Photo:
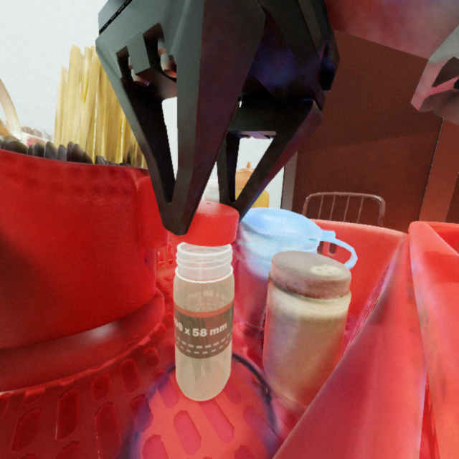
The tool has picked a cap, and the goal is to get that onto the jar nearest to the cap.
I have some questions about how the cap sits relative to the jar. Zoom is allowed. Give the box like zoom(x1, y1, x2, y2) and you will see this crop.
zoom(170, 190, 270, 290)
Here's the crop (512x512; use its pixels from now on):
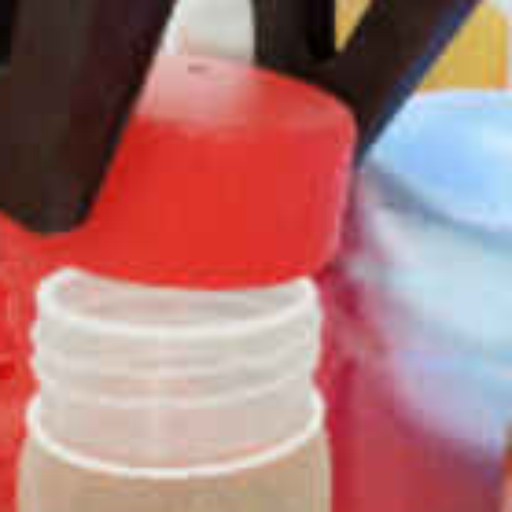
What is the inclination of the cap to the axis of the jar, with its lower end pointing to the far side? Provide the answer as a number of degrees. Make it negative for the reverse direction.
+9
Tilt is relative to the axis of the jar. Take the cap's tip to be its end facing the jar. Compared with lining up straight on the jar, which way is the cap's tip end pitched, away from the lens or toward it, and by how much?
Away from the lens, 9°
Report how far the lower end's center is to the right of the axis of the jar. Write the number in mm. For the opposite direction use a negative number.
-1.5
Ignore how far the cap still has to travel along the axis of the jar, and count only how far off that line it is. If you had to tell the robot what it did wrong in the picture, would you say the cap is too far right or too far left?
I'd say it's too far left.
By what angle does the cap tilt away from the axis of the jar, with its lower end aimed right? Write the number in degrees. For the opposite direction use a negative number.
-7
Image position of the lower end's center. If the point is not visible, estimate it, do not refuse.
(168, 214)
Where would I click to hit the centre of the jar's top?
(180, 283)
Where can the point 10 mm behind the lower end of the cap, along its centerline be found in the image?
(178, 138)
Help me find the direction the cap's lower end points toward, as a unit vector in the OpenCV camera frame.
[-0.18, 0.93, 0.31]
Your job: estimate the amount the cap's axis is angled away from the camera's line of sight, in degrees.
70
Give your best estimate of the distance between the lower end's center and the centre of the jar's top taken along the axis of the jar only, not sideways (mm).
8.4
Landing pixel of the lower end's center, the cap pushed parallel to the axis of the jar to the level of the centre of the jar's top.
(167, 279)
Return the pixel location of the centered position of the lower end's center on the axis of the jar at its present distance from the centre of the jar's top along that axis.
(180, 217)
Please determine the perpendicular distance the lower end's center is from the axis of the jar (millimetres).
2.3
